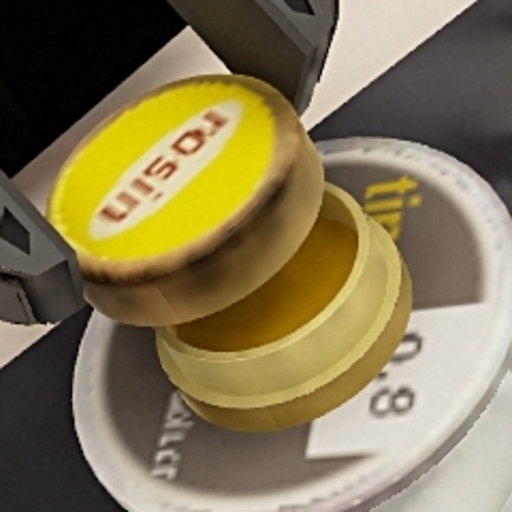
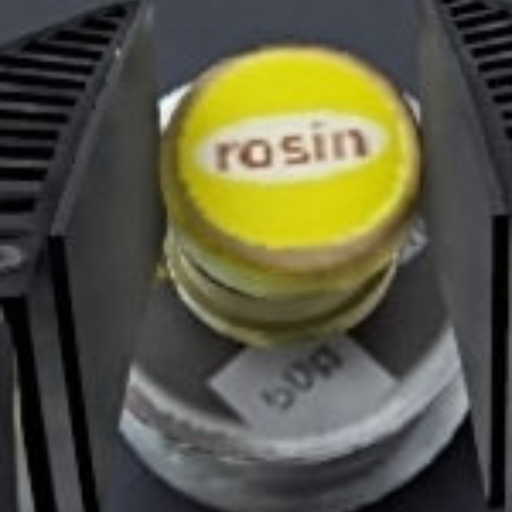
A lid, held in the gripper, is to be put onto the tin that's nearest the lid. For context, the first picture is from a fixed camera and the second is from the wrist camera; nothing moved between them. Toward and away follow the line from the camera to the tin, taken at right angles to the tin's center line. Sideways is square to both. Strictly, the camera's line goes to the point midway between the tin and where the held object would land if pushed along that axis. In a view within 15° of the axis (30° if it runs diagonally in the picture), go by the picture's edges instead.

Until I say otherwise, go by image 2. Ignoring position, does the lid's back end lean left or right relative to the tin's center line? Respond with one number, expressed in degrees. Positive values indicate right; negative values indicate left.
+1

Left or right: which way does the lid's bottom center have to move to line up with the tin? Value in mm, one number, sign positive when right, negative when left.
-2.1

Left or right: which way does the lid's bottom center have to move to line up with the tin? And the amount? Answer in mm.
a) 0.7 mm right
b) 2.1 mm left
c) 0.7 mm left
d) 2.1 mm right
b

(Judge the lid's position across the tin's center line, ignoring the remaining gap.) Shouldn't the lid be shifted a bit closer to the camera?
No

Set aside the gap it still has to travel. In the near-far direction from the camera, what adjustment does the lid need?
Move it farther from the camera.
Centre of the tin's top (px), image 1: (255, 264)
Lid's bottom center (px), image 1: (196, 216)
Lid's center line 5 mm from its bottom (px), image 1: (177, 186)
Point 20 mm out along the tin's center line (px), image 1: (183, 140)
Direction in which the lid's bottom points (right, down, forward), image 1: [0.40, 0.67, 0.62]
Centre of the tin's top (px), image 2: (277, 200)
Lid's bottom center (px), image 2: (293, 183)
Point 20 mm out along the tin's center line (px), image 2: (266, 114)
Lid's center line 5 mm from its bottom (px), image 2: (292, 161)
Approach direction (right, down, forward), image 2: [0.02, 0.45, 0.89]
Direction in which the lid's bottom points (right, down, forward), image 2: [0.00, 0.44, 0.90]
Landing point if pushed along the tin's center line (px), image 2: (297, 217)
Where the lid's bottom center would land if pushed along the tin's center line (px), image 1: (226, 267)
